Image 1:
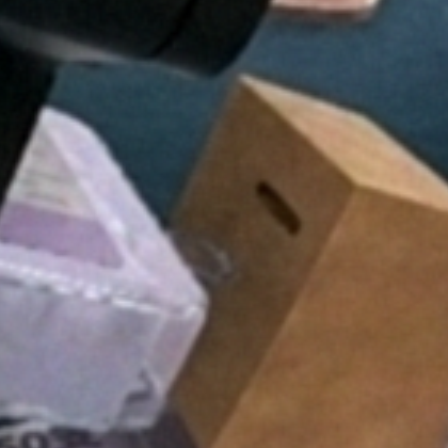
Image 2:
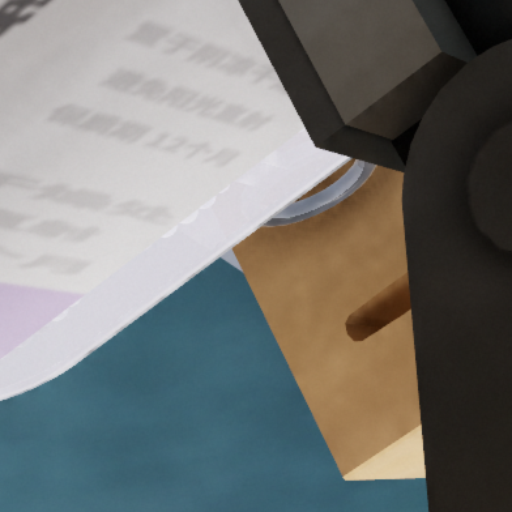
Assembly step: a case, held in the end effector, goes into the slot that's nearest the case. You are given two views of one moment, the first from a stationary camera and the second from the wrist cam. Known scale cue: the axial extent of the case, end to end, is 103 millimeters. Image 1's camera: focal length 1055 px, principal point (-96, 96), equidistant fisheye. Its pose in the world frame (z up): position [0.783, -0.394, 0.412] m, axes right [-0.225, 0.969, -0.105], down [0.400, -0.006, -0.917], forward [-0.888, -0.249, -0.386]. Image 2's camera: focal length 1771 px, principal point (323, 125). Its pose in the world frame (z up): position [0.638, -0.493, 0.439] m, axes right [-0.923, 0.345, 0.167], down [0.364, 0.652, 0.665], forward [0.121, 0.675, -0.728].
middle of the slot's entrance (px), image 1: (277, 207)
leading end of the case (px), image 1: (235, 265)
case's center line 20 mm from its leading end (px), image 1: (111, 237)
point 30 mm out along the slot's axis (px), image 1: (87, 154)
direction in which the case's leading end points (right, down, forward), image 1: [0.94, 0.25, 0.22]
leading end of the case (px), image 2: (347, 190)
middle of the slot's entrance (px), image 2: (406, 292)
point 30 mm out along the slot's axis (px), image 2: (208, 261)
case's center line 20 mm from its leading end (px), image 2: (218, 154)
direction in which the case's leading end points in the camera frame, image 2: [0.51, 0.17, 0.84]
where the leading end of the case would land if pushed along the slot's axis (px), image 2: (357, 193)
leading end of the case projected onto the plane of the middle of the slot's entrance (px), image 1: (245, 268)

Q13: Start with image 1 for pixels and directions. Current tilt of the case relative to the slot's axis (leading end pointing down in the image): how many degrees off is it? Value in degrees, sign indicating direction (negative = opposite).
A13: -0.7

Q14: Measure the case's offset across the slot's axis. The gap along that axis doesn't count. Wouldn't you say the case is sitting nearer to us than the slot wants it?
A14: No

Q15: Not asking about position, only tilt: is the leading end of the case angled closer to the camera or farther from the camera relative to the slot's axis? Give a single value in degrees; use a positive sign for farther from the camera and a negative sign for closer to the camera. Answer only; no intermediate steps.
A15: -0.6

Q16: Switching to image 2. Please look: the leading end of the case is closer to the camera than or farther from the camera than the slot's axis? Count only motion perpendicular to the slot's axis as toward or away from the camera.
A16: farther

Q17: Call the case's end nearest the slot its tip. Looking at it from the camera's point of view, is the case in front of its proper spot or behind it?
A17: behind
